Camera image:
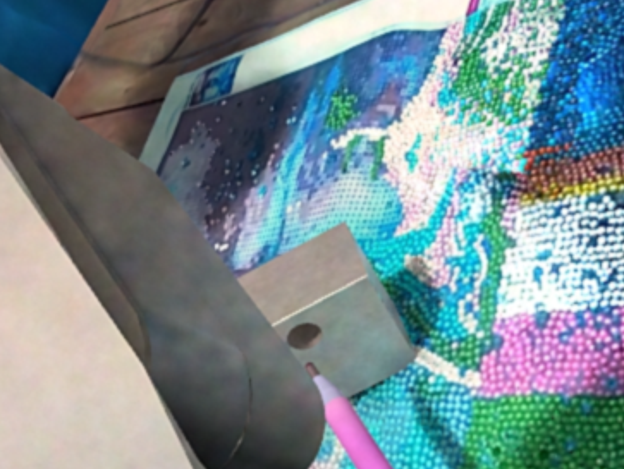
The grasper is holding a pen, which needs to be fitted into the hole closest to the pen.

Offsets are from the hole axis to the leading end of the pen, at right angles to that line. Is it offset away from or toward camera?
Toward
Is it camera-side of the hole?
Yes.
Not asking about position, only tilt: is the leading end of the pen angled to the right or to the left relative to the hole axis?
left
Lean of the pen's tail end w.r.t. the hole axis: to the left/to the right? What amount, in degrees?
11° right
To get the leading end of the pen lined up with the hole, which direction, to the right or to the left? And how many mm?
1.3 mm right
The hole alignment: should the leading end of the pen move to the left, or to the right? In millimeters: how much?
1.3 mm right
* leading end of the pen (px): (308, 365)
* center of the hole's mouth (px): (304, 336)
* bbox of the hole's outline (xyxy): [287, 323, 322, 349]
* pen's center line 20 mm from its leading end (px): (341, 417)
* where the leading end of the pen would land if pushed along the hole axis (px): (293, 317)
